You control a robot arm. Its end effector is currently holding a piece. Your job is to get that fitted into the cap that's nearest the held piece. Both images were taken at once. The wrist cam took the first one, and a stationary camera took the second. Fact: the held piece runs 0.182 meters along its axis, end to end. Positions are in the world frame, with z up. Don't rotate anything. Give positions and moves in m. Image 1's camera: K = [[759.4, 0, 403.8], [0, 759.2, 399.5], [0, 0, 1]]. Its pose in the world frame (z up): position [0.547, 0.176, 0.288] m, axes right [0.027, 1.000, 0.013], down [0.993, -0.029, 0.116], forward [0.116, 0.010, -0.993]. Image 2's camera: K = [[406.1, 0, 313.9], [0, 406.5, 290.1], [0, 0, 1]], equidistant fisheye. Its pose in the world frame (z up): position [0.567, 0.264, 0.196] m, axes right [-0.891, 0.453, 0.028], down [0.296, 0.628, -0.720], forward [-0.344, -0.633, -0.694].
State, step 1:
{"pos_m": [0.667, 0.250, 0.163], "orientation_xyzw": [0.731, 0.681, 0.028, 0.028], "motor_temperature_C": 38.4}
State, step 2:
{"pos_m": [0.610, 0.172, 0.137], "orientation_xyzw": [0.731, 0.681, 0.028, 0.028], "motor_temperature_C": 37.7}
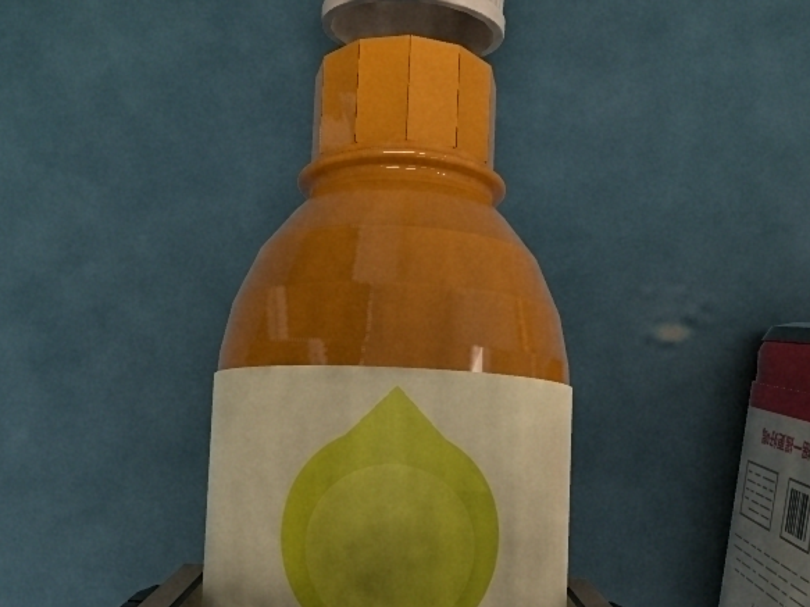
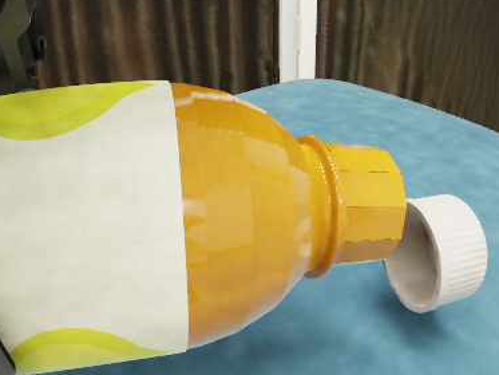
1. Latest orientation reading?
[0.731, 0.681, 0.028, 0.028]
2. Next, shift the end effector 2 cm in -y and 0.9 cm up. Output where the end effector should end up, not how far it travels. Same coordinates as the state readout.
[0.610, 0.152, 0.146]
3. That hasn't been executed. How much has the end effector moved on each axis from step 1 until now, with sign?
[-0.057, -0.078, -0.026]
